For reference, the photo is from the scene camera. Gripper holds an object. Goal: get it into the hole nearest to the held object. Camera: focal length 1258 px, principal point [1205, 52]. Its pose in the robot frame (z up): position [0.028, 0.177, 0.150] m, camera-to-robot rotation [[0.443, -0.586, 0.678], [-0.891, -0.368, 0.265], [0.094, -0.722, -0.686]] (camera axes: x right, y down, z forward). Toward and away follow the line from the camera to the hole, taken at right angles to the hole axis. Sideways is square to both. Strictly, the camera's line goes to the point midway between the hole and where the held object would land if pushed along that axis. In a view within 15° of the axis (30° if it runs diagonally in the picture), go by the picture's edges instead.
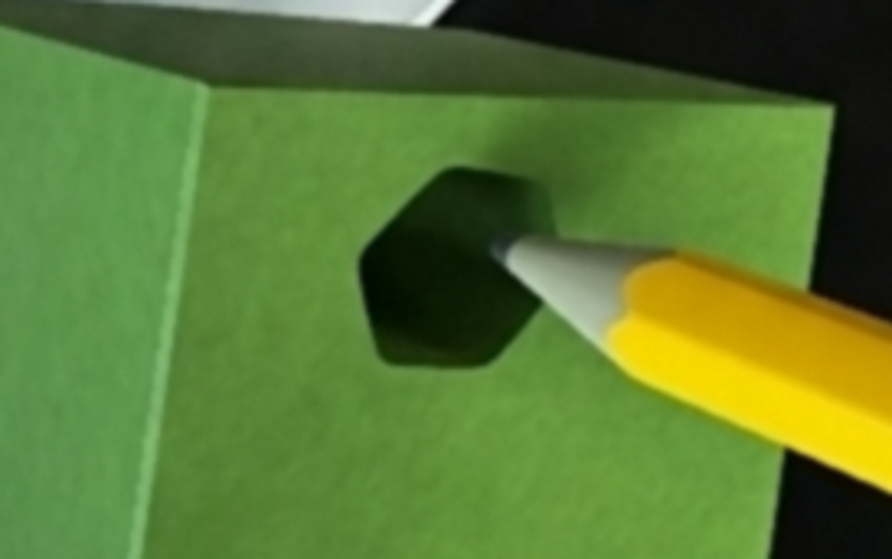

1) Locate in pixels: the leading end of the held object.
[499, 244]

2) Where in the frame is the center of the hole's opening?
[467, 269]

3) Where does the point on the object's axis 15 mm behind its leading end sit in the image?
[674, 315]

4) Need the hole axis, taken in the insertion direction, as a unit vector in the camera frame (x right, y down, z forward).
[-0.88, -0.13, 0.46]

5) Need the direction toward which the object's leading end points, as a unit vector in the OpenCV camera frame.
[-0.89, -0.21, 0.40]

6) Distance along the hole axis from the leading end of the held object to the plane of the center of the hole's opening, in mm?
4 mm

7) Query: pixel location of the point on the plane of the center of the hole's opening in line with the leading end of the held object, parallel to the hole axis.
[459, 231]

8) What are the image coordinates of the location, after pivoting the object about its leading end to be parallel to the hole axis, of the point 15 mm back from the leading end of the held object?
[664, 297]

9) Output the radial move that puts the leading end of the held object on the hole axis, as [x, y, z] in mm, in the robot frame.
[-0.9, -0.8, -2.4]

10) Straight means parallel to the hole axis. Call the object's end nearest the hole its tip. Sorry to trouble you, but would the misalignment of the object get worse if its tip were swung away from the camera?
No

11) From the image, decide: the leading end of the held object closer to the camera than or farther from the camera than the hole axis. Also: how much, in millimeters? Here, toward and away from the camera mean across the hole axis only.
2 mm closer

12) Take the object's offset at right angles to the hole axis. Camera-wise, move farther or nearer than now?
Farther

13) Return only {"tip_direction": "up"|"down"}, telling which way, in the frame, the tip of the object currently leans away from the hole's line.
{"tip_direction": "up"}

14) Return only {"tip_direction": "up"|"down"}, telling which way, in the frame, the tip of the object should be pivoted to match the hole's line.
{"tip_direction": "down"}

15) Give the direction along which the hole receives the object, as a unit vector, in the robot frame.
[0.00, 0.95, -0.30]

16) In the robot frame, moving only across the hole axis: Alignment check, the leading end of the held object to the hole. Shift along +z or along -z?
-z
